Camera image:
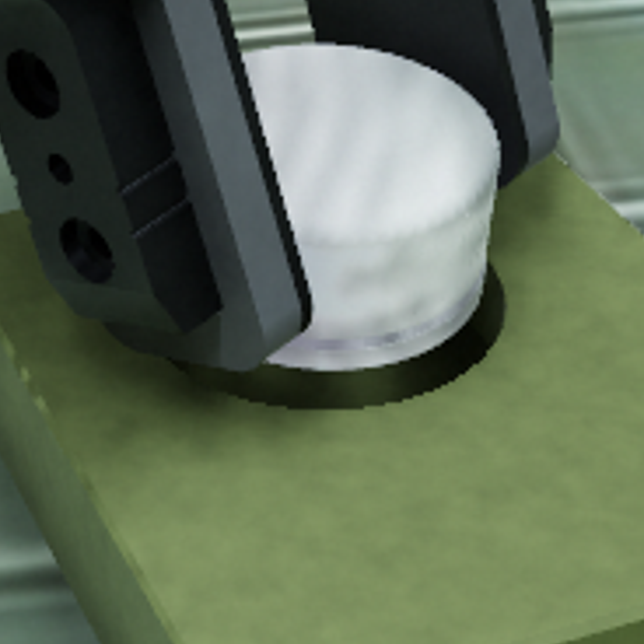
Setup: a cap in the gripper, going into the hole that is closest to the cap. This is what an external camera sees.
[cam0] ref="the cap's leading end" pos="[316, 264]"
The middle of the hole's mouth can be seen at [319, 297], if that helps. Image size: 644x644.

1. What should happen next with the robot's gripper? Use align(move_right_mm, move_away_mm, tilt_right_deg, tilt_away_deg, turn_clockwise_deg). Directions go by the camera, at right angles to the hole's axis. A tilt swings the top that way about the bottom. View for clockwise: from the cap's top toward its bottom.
align(0.2, 0.0, -4, 4, 0)
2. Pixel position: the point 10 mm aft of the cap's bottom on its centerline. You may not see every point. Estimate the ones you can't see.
[323, 181]
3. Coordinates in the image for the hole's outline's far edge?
[319, 198]
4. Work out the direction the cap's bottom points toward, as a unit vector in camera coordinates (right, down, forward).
[0.06, 0.80, 0.60]
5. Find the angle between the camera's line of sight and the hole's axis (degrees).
54
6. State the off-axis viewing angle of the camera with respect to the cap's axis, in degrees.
51
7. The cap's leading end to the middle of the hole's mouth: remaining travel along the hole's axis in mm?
4.0 mm
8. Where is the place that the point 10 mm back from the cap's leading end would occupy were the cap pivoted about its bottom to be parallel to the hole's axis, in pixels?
[316, 177]
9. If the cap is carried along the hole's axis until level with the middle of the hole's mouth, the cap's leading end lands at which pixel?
[316, 297]
